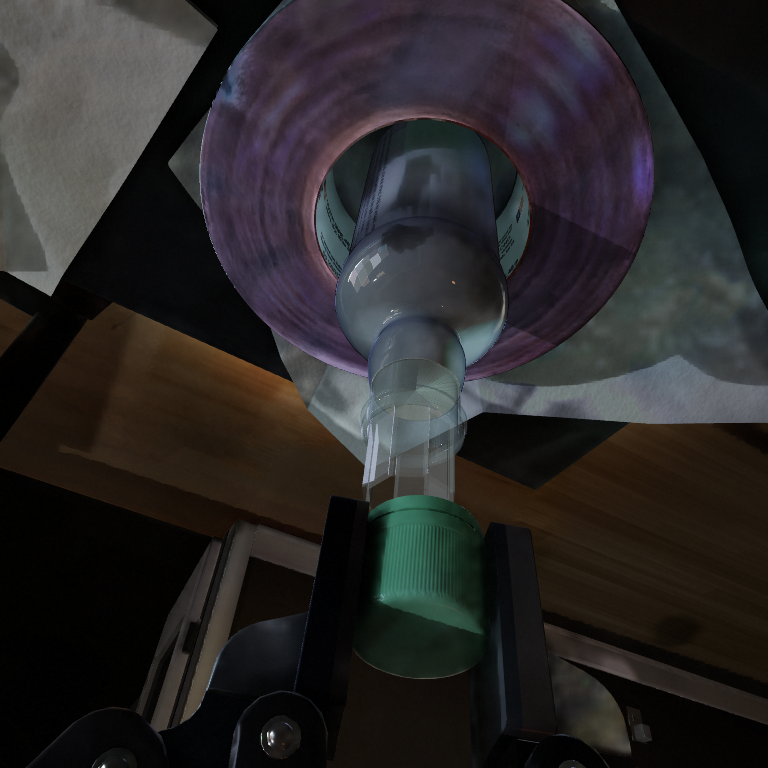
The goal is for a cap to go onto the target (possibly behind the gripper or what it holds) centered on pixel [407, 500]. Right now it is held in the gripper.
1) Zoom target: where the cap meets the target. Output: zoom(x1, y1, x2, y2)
zoom(300, 420, 600, 720)
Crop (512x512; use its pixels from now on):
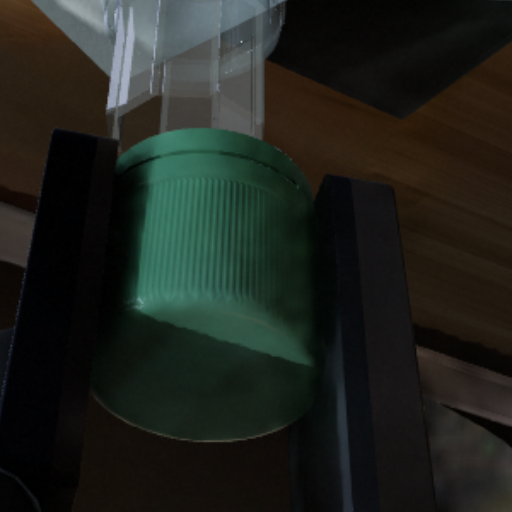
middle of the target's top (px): (184, 137)
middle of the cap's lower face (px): (206, 202)
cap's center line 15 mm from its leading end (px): (202, 313)
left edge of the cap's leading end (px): (101, 194)
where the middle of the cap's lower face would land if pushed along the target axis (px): (209, 140)
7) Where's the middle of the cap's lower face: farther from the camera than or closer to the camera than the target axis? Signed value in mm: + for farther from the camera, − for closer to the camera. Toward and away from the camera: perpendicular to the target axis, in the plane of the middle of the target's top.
0
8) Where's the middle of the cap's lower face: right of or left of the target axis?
right
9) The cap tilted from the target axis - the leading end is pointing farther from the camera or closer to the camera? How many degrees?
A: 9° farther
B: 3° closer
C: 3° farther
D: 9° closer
A
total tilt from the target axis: 9°
